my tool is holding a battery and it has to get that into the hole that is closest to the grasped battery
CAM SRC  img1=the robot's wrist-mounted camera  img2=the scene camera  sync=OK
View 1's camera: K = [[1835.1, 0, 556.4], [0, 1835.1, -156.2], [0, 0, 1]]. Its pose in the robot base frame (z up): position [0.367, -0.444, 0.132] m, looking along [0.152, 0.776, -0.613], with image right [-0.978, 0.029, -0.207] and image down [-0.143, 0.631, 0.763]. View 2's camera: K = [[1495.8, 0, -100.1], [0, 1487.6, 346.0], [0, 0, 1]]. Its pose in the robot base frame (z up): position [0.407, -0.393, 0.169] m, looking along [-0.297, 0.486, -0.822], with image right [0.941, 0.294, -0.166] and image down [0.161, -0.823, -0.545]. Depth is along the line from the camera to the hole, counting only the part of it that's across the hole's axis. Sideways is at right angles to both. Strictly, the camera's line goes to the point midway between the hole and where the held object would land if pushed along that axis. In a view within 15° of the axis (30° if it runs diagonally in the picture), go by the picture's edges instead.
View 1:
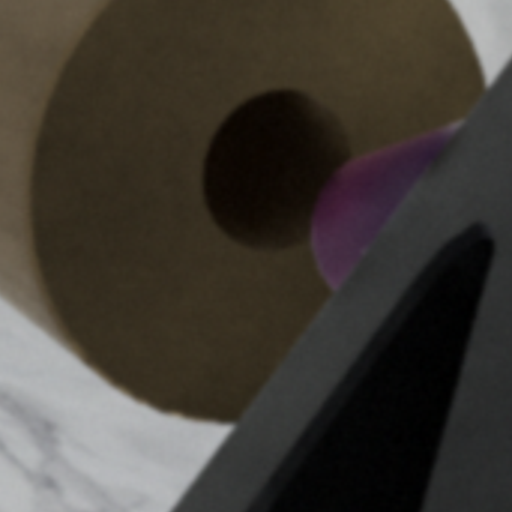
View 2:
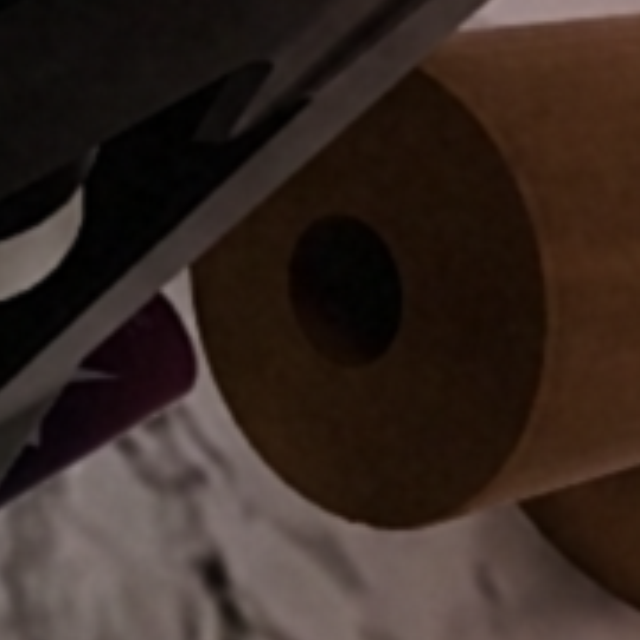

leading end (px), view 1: (376, 235)
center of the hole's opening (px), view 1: (278, 170)
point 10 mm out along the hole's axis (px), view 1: (339, 196)
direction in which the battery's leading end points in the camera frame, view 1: [-0.56, 0.30, 0.77]
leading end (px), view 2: (157, 329)
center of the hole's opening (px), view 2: (342, 291)
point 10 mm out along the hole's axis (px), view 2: (241, 311)
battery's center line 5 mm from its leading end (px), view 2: (100, 362)
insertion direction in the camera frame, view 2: [0.88, -0.16, 0.44]
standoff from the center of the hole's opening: 19 mm
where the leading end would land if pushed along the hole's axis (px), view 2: (361, 288)
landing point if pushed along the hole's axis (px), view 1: (253, 180)

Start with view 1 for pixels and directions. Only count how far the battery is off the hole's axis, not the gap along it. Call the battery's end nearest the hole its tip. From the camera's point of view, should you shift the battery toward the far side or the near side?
The far side

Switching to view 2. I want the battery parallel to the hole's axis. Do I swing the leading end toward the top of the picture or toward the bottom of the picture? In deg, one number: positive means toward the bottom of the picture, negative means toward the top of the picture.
17.6

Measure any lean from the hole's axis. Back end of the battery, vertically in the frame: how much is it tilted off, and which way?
17.6°, down
